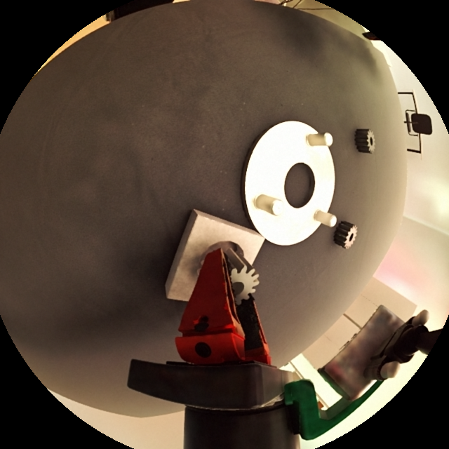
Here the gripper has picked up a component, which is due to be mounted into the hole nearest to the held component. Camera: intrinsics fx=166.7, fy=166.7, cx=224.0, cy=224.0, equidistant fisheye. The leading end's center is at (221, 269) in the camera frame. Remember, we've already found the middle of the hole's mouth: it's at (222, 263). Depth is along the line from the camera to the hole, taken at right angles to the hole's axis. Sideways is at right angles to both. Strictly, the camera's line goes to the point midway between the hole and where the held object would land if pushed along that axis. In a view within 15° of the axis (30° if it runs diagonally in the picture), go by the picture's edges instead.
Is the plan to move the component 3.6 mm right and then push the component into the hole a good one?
Not yet. Tilt the component's tail end 4° to the near side, pivoting on its leading end. Then make that move, and slide it straight in.
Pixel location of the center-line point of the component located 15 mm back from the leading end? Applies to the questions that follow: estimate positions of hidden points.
(228, 281)
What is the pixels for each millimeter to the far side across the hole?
0.9
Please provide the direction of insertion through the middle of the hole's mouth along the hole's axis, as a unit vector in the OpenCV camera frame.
[-0.36, -0.32, 0.88]
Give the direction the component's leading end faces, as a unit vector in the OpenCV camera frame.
[-0.39, -0.38, 0.84]
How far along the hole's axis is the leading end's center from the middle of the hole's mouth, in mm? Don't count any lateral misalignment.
7.1 mm
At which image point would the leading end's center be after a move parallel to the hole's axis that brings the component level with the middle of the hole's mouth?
(218, 265)
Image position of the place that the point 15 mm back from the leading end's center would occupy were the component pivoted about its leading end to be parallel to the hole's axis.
(228, 280)
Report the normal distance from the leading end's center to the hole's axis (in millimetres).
3.7
